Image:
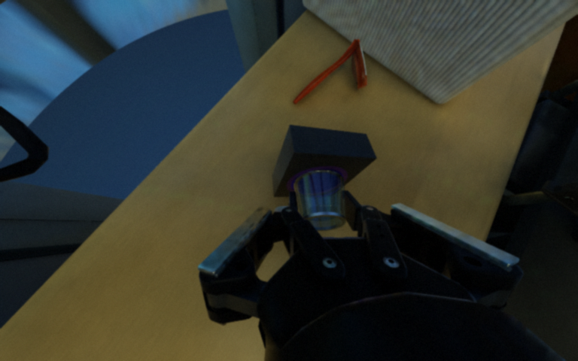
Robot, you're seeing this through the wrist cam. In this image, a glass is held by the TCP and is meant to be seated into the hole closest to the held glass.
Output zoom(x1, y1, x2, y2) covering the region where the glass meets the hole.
zoom(260, 150, 380, 270)
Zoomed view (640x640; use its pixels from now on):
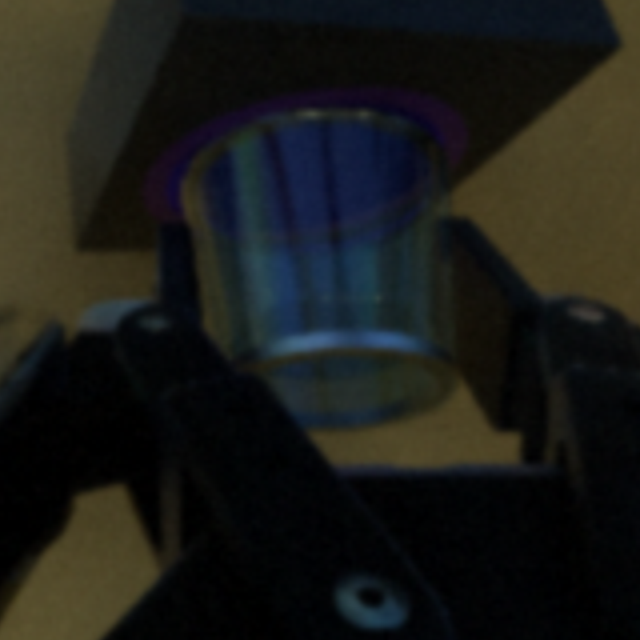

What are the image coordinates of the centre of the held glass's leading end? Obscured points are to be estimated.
[312, 186]

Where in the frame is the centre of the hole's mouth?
[303, 176]

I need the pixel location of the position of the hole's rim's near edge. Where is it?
[287, 109]

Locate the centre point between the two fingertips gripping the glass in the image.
[311, 261]

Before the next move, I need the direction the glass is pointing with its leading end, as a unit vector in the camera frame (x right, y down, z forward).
[0.00, -0.82, 0.57]

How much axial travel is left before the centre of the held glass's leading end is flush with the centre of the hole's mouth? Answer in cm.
0.68 cm

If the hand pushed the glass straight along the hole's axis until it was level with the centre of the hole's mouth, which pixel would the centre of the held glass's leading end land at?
[305, 154]

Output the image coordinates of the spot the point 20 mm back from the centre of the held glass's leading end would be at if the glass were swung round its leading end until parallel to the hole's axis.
[335, 287]

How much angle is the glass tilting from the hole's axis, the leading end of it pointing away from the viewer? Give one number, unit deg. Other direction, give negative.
8

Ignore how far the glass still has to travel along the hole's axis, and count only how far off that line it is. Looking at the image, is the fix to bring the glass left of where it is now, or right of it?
The fix is to bring it left.

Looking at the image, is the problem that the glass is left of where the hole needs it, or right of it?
It's right of it.

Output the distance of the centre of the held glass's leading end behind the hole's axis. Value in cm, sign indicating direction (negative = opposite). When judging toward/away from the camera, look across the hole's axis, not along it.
-0.91

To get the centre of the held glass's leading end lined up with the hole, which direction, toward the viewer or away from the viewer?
away

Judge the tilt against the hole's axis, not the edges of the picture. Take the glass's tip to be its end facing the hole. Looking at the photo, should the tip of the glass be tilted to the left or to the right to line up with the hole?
To the left.

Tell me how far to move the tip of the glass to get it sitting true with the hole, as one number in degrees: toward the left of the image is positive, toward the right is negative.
5°
